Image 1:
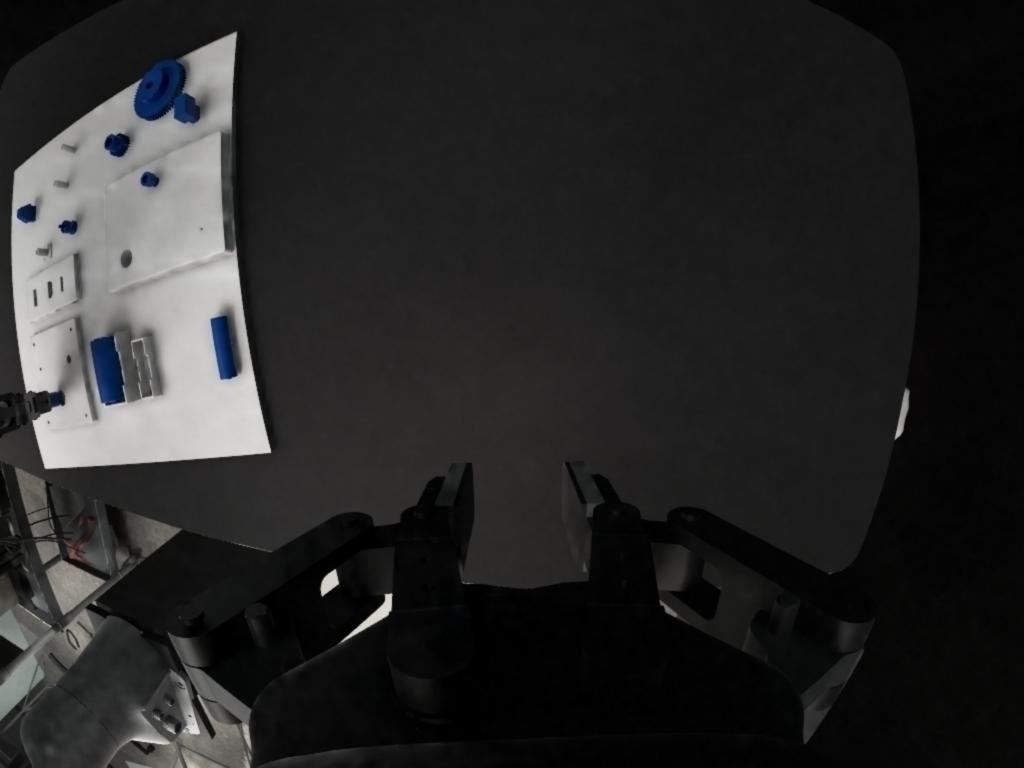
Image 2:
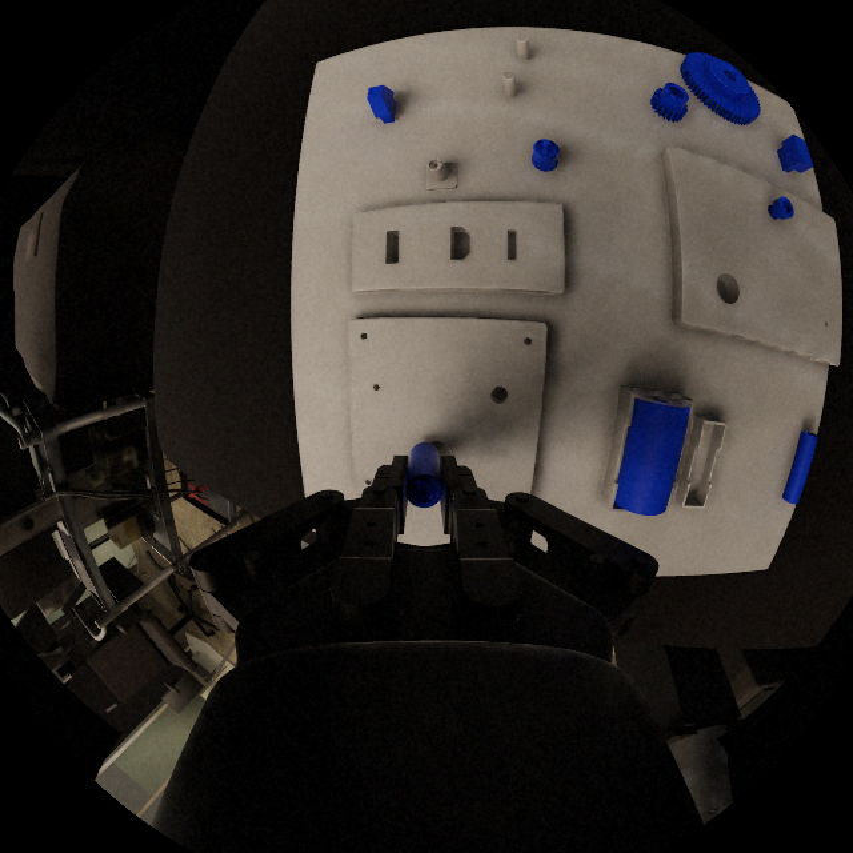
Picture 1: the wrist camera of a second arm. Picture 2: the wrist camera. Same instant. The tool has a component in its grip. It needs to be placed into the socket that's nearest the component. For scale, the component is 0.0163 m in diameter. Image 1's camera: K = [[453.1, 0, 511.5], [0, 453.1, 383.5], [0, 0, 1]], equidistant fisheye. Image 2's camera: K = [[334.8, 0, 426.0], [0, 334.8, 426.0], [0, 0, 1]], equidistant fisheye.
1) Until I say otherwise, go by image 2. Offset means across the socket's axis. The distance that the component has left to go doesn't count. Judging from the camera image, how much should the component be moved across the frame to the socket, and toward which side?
7.2 mm toward the right
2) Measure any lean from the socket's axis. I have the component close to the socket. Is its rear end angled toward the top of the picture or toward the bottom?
Top
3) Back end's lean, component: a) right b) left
a
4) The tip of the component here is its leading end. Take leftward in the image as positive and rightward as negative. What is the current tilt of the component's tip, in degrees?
15°
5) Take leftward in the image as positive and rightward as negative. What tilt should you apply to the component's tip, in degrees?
-15°
